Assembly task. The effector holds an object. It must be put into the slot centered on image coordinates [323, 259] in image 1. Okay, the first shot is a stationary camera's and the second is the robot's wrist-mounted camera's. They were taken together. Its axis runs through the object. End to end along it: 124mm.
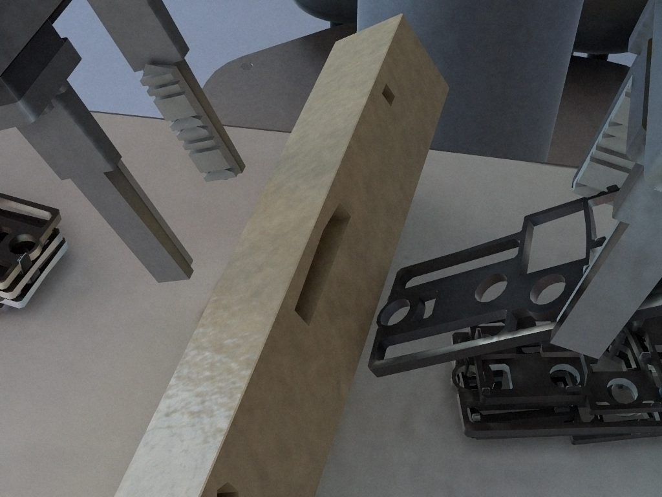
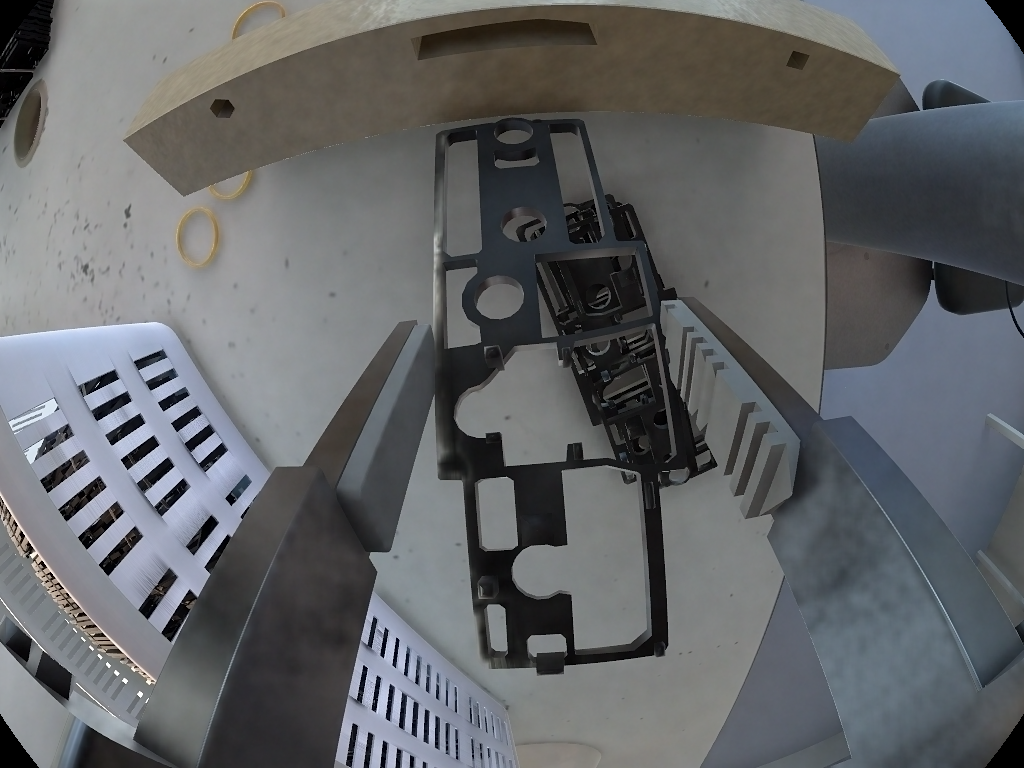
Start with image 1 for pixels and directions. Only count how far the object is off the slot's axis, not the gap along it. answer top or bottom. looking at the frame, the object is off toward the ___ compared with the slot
bottom

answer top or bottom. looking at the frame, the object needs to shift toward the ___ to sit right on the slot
top

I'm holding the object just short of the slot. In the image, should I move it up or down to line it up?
up

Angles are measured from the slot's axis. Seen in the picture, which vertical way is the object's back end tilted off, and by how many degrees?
Up, 2°

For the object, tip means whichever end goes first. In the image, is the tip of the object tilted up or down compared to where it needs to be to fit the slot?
down

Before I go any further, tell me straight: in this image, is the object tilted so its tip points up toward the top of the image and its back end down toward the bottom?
No

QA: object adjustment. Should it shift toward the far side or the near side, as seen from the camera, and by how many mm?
Near side, 16.4 mm
